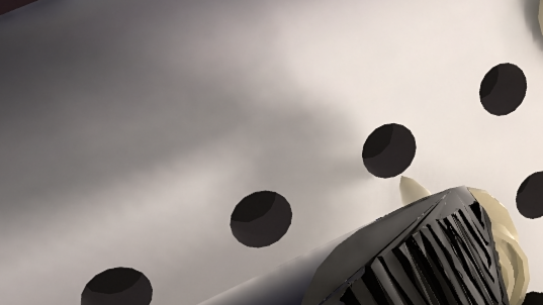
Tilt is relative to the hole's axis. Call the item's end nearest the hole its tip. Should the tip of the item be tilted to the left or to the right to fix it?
The tip should be tilted to the left.
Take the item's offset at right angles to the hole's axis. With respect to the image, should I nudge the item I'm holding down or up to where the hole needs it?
up
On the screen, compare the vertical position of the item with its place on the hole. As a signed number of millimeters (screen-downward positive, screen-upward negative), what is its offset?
+3.4 mm
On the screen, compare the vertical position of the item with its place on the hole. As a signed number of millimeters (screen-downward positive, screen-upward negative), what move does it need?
-3.4 mm
